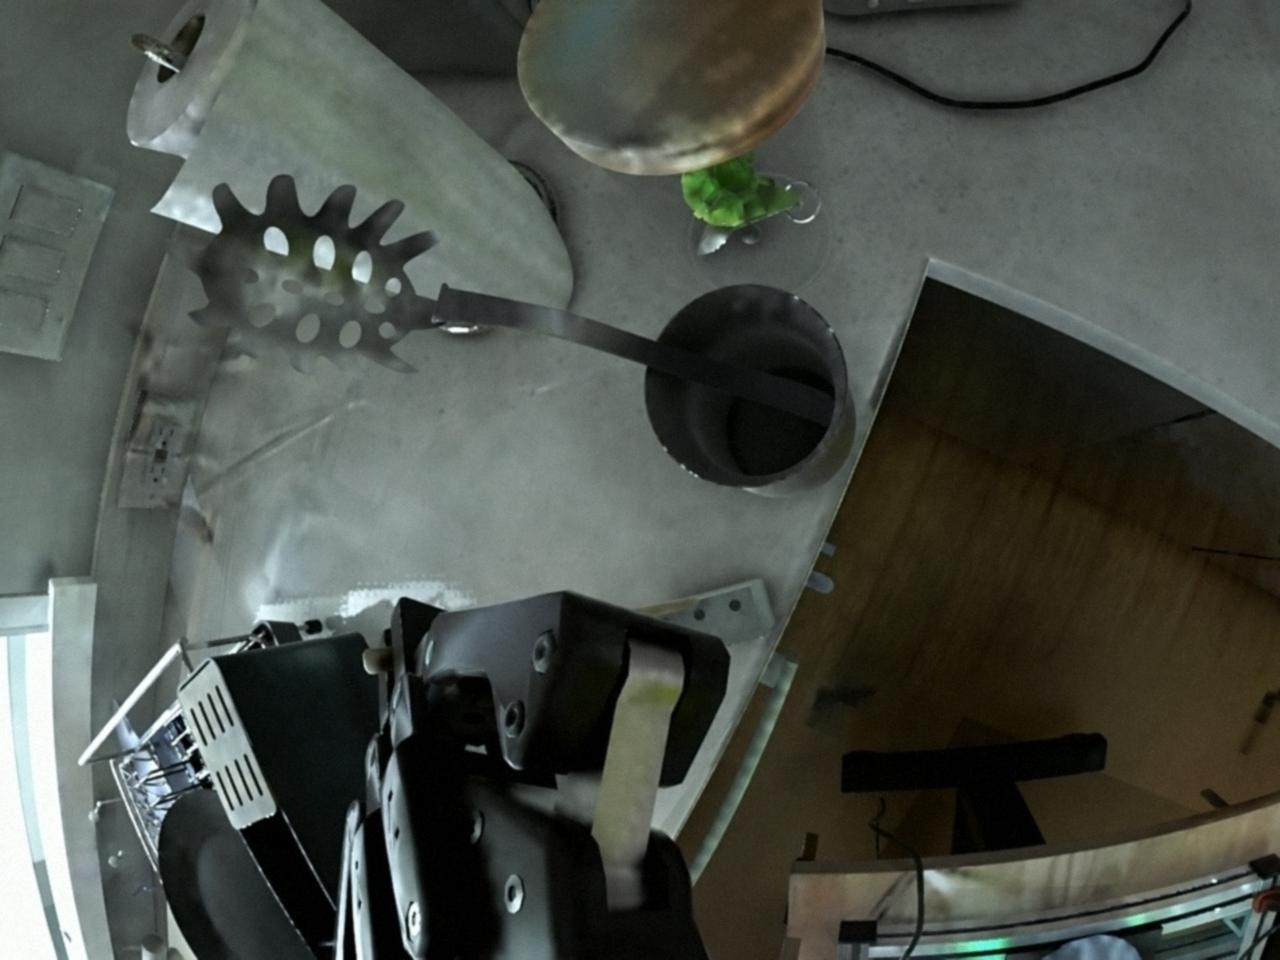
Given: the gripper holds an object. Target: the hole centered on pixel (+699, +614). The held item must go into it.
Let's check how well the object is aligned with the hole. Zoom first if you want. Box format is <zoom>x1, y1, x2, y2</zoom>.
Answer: <zoom>660, 530, 760, 630</zoom>
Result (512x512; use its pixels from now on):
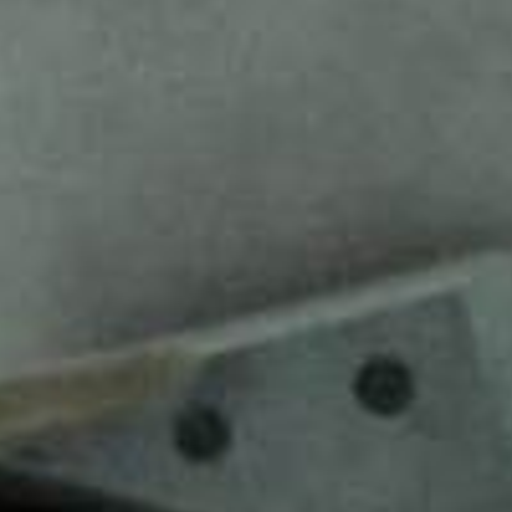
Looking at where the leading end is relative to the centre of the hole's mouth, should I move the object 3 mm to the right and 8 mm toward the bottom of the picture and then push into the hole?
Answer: No. Tilt the object's rear end 5 degrees to the right and 4 degrees toward the bottom of the picture, pivoting on its leading end. Then make that move, and guide it straight in.
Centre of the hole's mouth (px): (201, 433)
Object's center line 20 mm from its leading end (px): (116, 377)
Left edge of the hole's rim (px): (171, 432)
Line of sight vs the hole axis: 17 degrees
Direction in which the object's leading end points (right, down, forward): [0.41, 0.10, 0.91]
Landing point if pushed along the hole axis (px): (179, 363)
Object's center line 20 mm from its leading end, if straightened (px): (130, 391)
